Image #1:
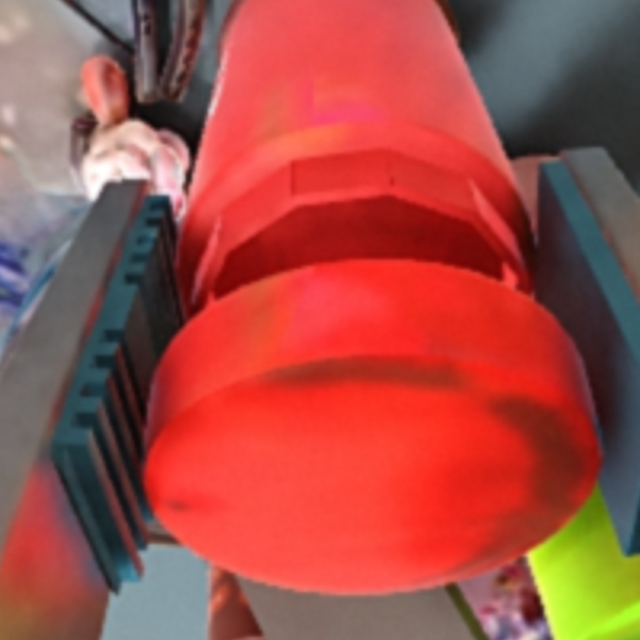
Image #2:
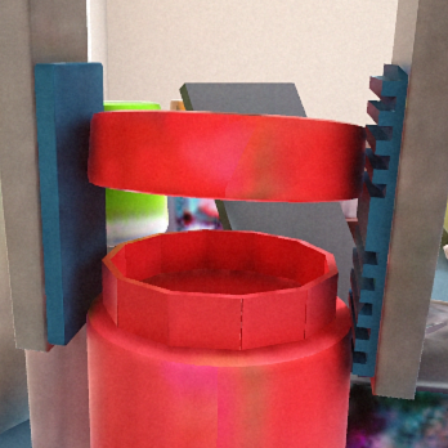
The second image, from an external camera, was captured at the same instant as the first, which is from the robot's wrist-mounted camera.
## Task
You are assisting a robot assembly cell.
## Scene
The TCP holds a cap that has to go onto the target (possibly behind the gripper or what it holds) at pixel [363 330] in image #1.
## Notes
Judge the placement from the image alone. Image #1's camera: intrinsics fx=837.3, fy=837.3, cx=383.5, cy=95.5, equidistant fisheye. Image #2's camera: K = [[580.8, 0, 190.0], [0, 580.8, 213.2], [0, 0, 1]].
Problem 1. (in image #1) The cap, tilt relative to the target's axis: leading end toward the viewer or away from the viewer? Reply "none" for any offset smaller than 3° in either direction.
Toward
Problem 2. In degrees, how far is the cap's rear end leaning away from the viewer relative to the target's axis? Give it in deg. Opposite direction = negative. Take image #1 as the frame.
6
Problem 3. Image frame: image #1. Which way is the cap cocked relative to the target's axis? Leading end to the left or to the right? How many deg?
Right, 1°
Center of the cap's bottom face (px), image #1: (369, 412)
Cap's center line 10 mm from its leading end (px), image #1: (374, 487)
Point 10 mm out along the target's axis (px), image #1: (368, 388)
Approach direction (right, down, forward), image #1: [-0.08, -0.42, 0.91]
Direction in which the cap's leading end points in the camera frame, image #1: [-0.06, -0.51, 0.86]
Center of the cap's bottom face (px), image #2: (223, 189)
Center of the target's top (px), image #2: (219, 257)
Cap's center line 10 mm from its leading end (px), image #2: (226, 131)
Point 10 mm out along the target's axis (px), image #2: (220, 202)
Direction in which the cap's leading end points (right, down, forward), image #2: [-0.05, 0.99, 0.11]
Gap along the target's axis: 12 mm
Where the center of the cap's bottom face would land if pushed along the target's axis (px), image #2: (222, 254)
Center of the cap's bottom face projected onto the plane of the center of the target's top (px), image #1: (362, 341)
